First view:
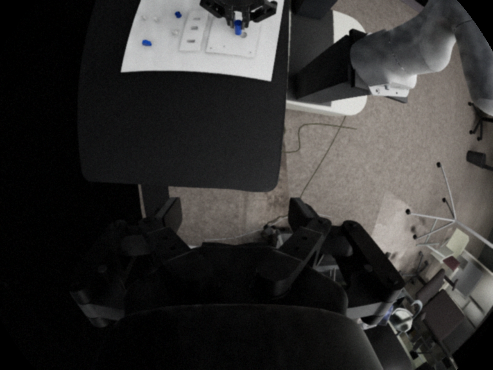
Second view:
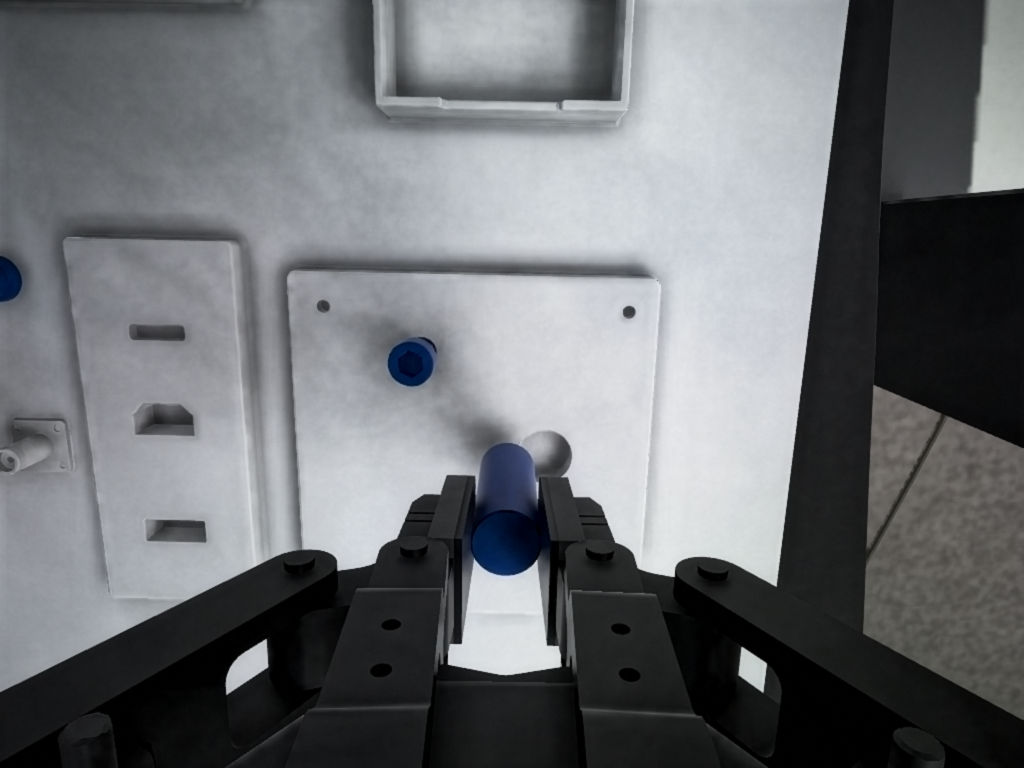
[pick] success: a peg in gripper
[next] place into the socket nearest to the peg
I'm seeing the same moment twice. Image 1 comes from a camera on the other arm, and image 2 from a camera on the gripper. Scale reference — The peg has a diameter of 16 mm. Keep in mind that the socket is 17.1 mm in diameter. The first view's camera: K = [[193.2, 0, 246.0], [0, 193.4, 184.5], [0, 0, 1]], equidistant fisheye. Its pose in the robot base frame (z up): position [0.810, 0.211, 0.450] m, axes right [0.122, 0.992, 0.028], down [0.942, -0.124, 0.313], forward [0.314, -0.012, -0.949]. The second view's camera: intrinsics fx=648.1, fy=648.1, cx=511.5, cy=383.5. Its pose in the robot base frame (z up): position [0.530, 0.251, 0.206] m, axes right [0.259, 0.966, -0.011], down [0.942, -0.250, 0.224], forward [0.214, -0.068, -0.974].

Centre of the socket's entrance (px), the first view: [243, 34]
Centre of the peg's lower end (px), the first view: [238, 32]
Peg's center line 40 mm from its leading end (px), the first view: [238, 24]
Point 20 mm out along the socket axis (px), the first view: [243, 31]
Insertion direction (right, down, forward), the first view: [-0.03, -0.31, 0.95]
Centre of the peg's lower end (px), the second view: [507, 468]
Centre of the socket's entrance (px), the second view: [543, 456]
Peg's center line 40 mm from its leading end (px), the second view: [506, 526]
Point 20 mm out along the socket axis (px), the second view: [546, 480]
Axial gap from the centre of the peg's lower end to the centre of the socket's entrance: 9.9 mm
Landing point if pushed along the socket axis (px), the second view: [507, 457]
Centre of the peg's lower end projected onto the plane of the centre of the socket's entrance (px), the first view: [238, 34]
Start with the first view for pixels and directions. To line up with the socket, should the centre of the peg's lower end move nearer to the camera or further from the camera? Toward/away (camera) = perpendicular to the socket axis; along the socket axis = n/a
Nearer
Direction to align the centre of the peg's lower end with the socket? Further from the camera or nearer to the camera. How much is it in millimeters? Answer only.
Nearer, 1.4 mm
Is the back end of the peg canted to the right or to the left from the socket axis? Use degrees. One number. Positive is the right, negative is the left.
+1
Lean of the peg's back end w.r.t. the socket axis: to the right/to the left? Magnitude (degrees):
Right, 1°
